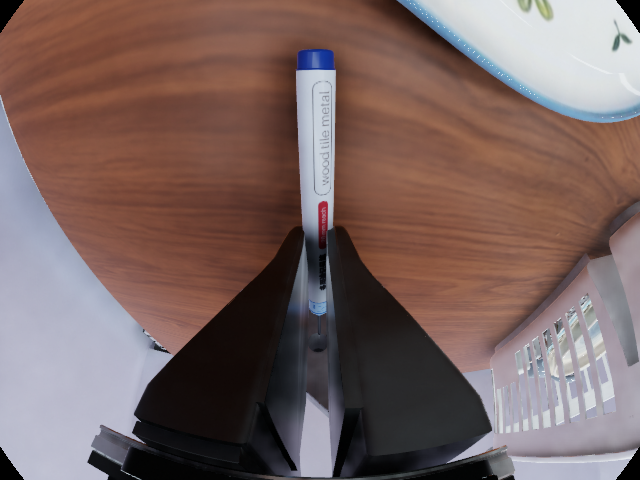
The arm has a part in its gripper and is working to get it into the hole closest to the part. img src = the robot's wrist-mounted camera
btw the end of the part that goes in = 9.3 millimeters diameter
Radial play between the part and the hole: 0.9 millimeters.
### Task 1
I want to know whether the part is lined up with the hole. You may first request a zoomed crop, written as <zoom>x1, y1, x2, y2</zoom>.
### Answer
<zoom>270, 280, 370, 380</zoom>
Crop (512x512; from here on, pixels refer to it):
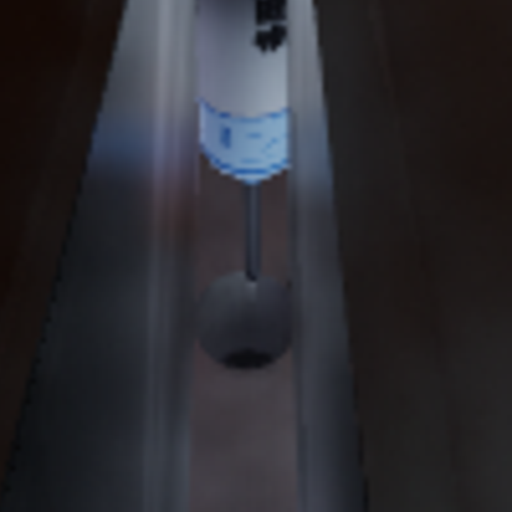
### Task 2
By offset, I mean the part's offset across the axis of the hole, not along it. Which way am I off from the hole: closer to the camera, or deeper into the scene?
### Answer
Deeper into the scene.
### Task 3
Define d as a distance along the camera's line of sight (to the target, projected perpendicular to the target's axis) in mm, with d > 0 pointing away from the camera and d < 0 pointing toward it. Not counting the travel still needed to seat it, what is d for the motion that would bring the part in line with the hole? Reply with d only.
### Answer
-3.8
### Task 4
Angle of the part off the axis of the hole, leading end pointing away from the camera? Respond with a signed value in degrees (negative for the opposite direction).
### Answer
-12.4
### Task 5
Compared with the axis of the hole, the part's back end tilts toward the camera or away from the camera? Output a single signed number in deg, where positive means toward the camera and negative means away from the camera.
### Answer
-12.4
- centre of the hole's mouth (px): [245, 319]
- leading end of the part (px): [253, 278]
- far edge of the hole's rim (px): [244, 271]
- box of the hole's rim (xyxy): [192, 271, 298, 369]
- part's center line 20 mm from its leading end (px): [251, 163]
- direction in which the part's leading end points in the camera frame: [0.01, 0.80, 0.59]
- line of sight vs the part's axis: 32.9°
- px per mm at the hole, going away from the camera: 8.8
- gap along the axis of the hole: 2.5 mm
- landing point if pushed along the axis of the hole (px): [253, 286]
